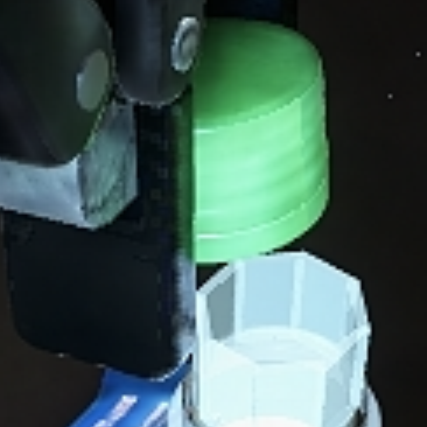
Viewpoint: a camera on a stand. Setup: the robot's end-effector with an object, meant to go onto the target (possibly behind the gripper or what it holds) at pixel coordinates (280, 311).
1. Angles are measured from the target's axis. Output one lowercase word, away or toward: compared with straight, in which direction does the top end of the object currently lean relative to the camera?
away
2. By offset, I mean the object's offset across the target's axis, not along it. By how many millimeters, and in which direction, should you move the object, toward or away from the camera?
8 mm toward the camera
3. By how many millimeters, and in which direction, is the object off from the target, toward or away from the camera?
8 mm away from the camera
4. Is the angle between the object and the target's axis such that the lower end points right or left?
right
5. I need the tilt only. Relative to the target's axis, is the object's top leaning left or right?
left
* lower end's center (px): (214, 201)
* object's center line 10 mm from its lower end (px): (208, 125)
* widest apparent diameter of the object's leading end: 226 px
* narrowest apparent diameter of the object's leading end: 119 px
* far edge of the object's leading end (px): (219, 144)
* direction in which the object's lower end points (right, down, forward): [0.18, 0.74, 0.65]
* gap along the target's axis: 0.9 cm
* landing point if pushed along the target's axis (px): (213, 259)
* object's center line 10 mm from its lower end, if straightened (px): (215, 133)
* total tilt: 10°
